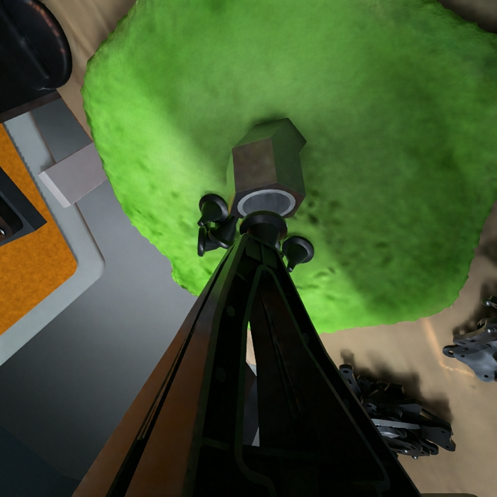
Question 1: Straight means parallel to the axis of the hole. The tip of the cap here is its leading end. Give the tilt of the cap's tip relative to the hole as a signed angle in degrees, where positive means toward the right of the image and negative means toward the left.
+5°
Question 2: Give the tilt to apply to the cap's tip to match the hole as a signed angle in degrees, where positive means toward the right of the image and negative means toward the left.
-5°
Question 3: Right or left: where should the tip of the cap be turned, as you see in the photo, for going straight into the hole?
left
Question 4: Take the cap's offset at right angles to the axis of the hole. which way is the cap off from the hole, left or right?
left
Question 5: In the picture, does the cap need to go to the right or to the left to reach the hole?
It needs to go to the right.
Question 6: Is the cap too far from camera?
No
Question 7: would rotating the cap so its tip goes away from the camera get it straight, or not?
no
